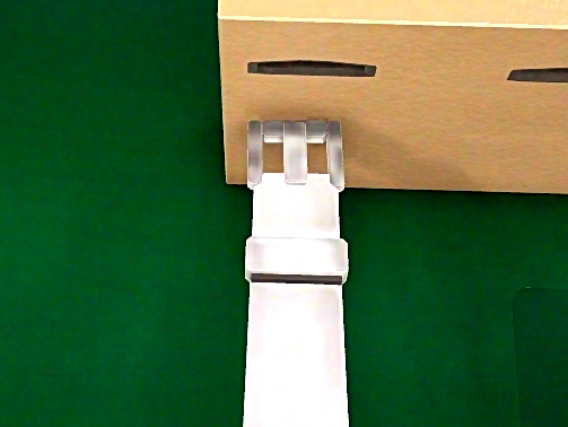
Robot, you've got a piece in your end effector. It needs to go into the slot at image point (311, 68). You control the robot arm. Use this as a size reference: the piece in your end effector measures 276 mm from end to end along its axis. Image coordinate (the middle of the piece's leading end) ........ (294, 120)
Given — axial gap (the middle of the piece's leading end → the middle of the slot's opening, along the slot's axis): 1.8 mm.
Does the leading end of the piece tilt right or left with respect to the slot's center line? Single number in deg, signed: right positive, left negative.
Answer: 0
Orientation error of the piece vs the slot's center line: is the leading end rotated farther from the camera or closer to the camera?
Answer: farther
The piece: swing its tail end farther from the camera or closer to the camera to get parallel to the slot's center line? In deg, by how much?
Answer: 10 degrees farther
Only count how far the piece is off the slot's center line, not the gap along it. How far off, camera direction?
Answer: 19 mm too far from the camera.
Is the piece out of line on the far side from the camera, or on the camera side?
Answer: On the far side from the camera, 19 mm.
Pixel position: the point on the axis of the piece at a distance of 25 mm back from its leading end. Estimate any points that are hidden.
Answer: (292, 214)
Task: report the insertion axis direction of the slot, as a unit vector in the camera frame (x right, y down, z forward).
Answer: [0.03, -0.92, 0.39]
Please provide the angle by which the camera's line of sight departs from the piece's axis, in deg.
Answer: 50
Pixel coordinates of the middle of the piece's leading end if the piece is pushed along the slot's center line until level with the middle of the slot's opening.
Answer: (295, 113)
